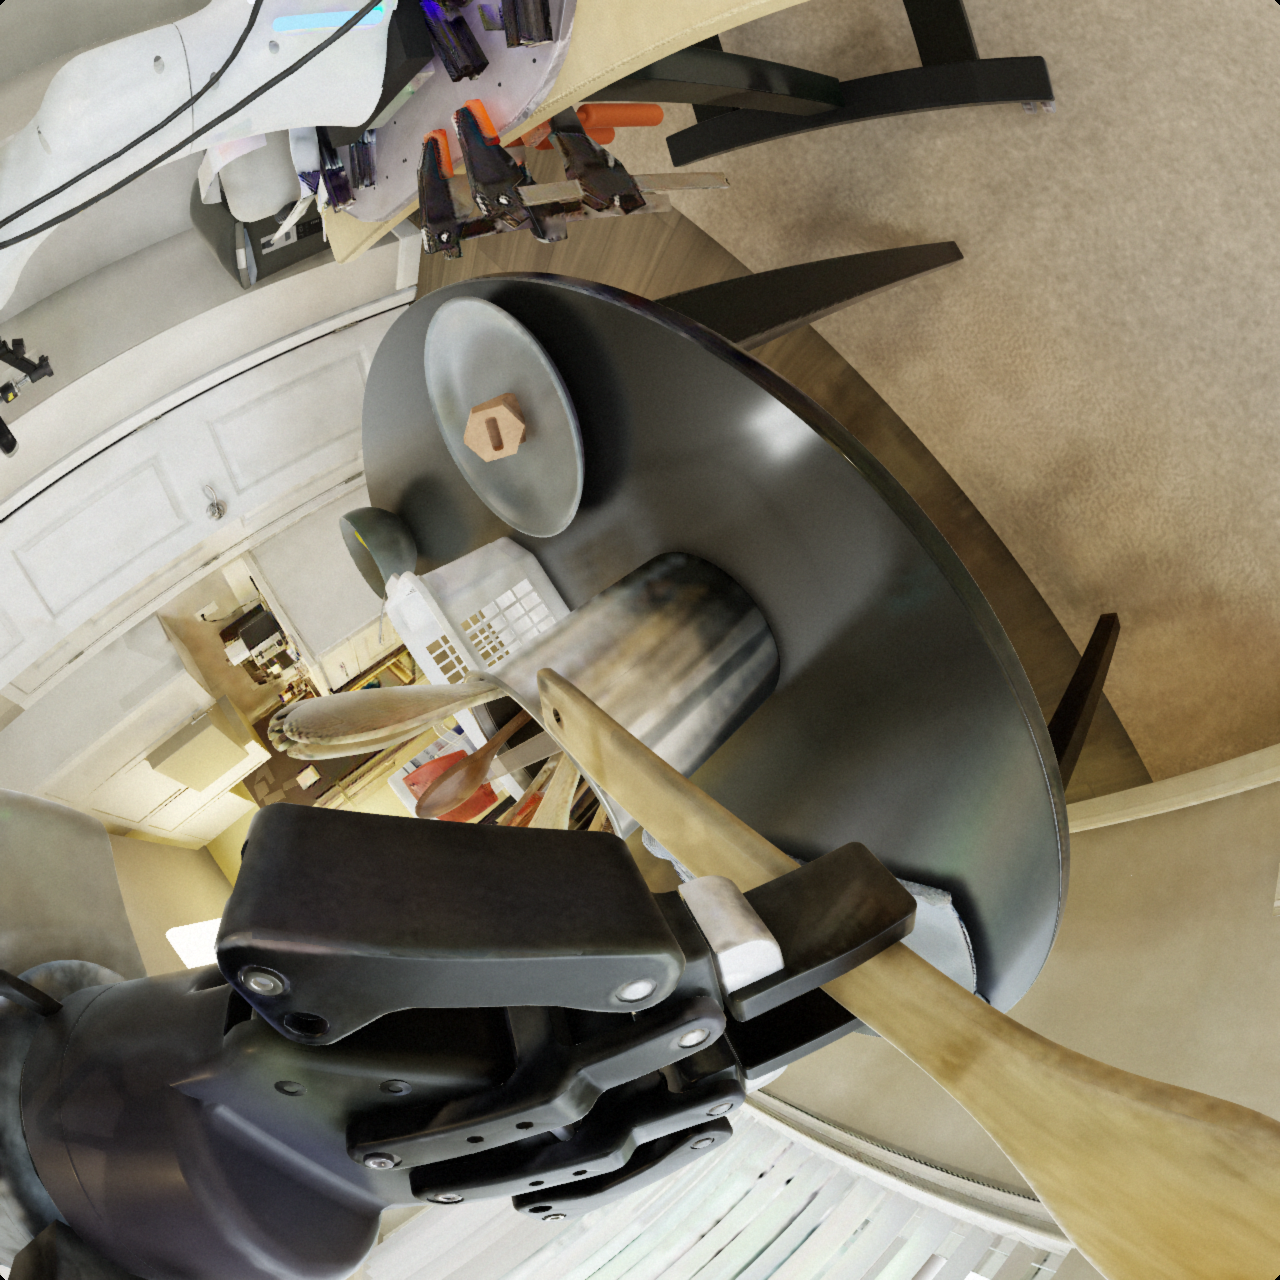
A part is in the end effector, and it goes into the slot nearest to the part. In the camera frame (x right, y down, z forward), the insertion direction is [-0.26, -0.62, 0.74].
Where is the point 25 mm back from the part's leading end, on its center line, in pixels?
(573, 724)
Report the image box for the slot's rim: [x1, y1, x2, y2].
[483, 415, 504, 452]
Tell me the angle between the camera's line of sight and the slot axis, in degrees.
19.8
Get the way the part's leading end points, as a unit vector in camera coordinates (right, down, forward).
[-0.49, -0.29, 0.82]
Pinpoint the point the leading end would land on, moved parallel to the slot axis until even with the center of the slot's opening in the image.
(494, 433)
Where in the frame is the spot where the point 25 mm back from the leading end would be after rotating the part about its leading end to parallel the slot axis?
(557, 746)
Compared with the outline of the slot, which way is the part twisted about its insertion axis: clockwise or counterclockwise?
It's twisted clockwise.
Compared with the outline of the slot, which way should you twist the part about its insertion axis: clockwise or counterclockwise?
Twist it counterclockwise.
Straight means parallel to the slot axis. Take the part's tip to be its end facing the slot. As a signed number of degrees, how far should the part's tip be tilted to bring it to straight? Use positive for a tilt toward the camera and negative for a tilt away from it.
+17.1°
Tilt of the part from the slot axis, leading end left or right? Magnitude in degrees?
16.1 degrees left
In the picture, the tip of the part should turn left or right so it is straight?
right
